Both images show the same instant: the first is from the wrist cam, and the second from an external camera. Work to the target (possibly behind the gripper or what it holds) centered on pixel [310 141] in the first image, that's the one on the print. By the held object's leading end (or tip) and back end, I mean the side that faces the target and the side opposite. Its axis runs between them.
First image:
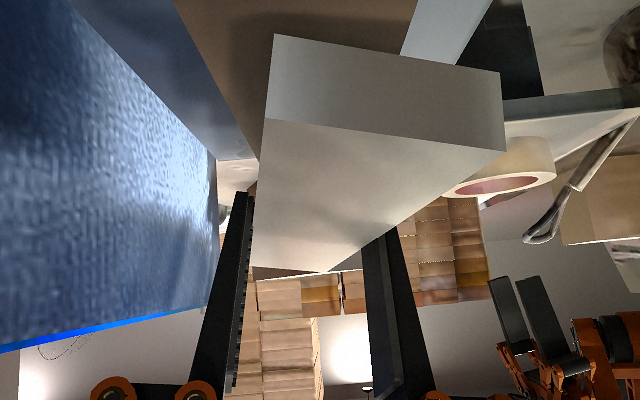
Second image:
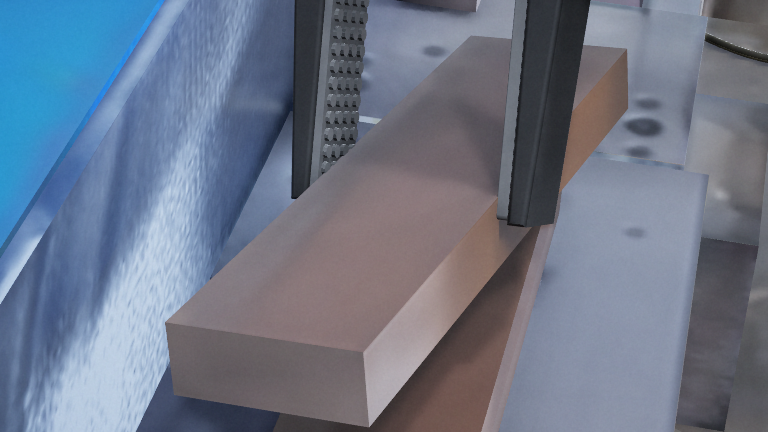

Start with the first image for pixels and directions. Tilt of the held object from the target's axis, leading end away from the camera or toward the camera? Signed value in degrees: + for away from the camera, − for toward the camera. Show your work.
If it were straight, the held object would be seen about 78° from end-on
It's seen about 71° from end-on
Its back end leans 78 - 71 = 7° toward the camera, so its leading end points away from the camera
=> 7
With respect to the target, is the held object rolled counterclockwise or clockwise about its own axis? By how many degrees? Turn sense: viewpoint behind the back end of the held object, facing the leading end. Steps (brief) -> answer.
Across its leading end, its midline runs from (256, 187) to (370, 200)
Matched to the target, that would run from (257, 191) to (372, 197)
So it's rolled about 11° clockwise
=> Clockwise, 11 degrees
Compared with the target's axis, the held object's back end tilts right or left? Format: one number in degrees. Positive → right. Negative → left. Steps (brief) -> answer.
Leading end at (314, 194)
10 mm back along its center line: (313, 218)
If it were straight, that would be at (317, 219)
The difference has a component of 3.9 px left
At about 2.61 px/mm, that's 3.9 / 2.61 = 1.5 mm
Its back end leans asin(1.5 / 10) = 9° that way, so its leading end points right
=> -9
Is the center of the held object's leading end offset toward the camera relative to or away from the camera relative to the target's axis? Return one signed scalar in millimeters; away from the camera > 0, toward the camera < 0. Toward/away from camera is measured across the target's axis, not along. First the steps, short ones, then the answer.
The first image: leading end at (314, 194), target at (310, 141)
The second image: leading end at (430, 233), target at (436, 265)
Let g be the gap along the axis, d the offset away from the first image's camera, and s the offset to the right in the first image
s ≈ -0.4 mm
In the first image it looks 20.5 mm out along the axis: 0.95 g + 0.33 d = 20.5
In the second image it looks 7.7 mm out along the axis: 0.82 g - 0.57 d - 0.08 s = 7.7
Solving: g = 17.5 mm, d = 11.7 mm
=> 11.7
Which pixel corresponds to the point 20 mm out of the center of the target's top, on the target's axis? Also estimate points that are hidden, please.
(315, 193)
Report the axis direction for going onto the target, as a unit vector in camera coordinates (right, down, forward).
[-0.09, -0.98, 0.19]
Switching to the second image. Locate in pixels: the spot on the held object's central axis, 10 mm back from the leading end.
(427, 195)
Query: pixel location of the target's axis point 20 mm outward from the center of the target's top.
(441, 199)
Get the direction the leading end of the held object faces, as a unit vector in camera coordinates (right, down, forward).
[0.07, 0.90, 0.42]
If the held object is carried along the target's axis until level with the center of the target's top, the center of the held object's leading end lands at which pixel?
(425, 292)
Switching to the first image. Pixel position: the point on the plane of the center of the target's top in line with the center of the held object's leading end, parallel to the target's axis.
(310, 151)
